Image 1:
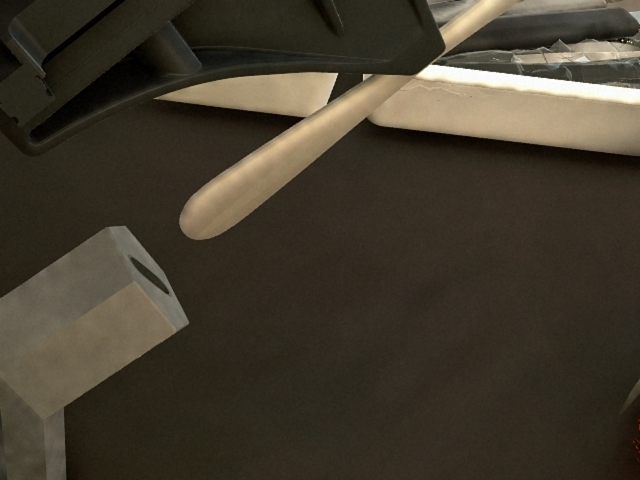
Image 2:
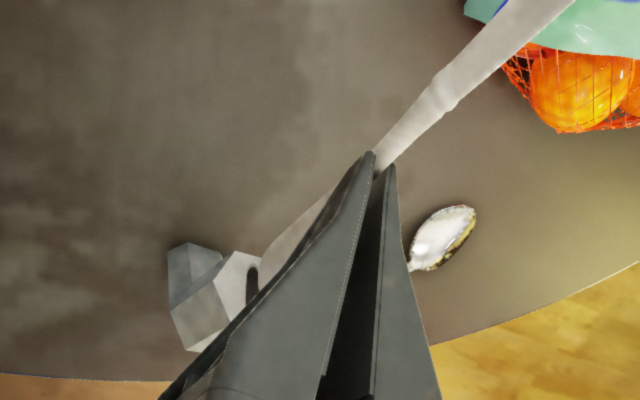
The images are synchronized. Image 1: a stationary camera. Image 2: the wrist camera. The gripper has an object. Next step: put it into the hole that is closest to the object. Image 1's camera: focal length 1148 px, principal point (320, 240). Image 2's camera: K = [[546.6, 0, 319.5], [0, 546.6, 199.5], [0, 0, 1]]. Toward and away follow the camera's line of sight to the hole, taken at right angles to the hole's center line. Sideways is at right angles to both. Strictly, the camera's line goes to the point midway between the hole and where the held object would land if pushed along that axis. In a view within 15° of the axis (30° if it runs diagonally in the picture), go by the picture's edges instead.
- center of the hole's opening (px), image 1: (150, 276)
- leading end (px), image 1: (183, 232)
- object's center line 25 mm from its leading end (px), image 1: (257, 177)
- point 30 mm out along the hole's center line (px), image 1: (241, 214)
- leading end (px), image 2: (260, 281)
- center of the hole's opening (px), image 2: (252, 290)
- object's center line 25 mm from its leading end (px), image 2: (288, 252)
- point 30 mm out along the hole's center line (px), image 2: (291, 265)
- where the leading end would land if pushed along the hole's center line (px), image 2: (243, 292)
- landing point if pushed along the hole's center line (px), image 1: (140, 261)

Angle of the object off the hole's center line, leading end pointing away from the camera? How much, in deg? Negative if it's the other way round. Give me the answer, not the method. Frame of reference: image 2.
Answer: 2

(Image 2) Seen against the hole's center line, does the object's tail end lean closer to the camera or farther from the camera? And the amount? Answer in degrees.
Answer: 2° closer

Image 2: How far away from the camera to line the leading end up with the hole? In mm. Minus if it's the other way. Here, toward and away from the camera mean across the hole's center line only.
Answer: 4.7

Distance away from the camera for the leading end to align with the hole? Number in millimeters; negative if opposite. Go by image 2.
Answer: 4.7

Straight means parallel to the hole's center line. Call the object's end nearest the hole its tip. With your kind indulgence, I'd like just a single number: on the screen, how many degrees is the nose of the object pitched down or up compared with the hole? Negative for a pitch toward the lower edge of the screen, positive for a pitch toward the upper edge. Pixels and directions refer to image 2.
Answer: -8°

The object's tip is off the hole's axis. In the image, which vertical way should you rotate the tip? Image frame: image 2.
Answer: Up

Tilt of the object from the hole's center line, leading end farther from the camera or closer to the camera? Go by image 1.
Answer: closer

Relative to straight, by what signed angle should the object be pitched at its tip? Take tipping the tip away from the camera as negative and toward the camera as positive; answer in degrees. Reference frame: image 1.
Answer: -8°
